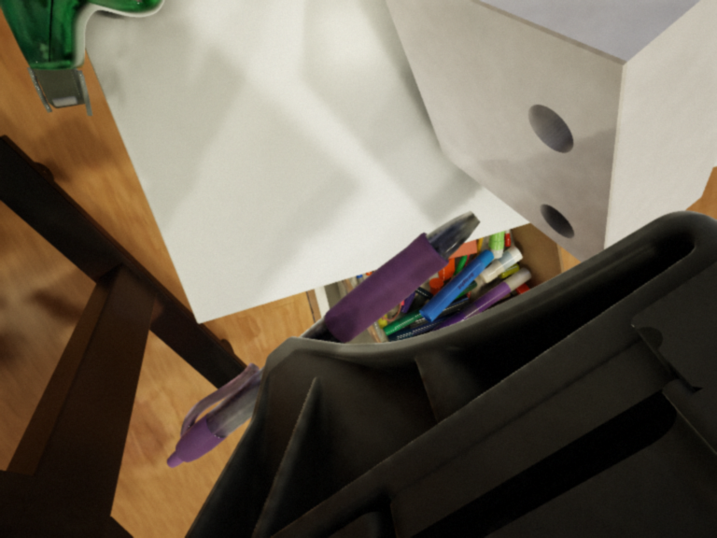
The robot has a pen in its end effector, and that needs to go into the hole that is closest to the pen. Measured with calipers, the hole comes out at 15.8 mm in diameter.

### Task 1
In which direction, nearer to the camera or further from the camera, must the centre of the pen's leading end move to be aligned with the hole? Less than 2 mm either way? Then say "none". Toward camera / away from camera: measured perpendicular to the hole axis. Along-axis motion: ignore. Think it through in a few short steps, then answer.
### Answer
Leading end at [475, 215], hole at [550, 129]
Gap along the axis ≈ 29.0 mm
Pushed straight in, it lands at [558, 146]
Its miss has a component of 5.8 px further from the camera
Scale that way ≈ 1.83 px/mm
Offset = 5.8 / 1.83 = 3.2 mm
=> Nearer

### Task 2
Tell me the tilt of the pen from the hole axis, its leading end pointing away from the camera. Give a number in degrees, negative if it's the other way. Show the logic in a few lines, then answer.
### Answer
If it were straight, the pen would be seen about 76° from end-on
It's seen about 93° from end-on
Its tail end leans 93 - 76 = 17° further from the camera, so its leading end points nearer to the camera
=> -17

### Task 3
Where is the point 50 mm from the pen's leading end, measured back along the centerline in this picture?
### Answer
[346, 320]

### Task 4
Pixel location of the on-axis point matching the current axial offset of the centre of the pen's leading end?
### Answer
[466, 200]

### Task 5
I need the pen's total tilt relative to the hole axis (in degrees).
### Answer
17 deg
